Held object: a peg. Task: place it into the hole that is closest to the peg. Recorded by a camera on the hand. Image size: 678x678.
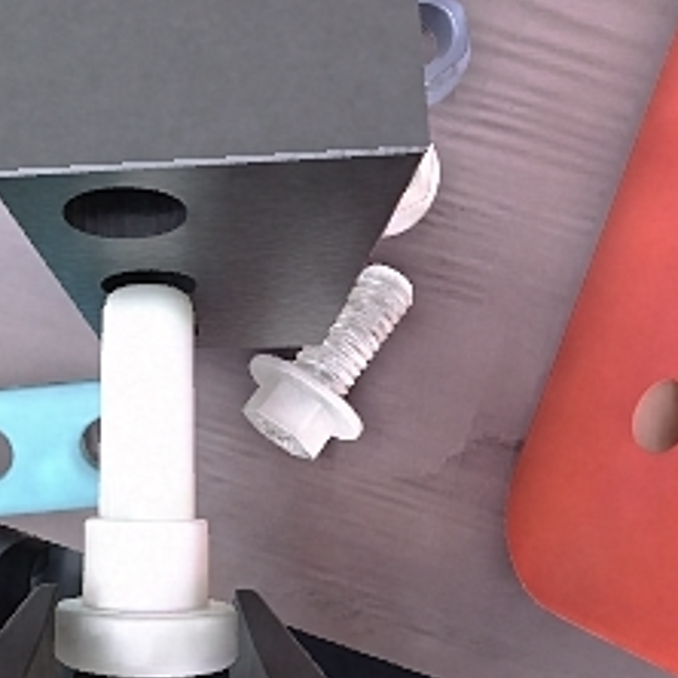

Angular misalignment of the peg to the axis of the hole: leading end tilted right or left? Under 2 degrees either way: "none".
none
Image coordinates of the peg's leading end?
(148, 294)
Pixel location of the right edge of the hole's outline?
(197, 286)
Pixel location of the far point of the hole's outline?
(148, 300)
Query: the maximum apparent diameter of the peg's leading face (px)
84 px
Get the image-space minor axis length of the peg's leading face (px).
25 px
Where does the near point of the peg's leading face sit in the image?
(148, 280)
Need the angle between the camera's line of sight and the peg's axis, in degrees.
73 degrees
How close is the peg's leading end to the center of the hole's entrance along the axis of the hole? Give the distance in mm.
1.4 mm
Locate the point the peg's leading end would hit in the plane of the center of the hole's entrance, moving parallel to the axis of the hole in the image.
(148, 285)
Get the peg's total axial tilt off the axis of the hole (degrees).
1 degree
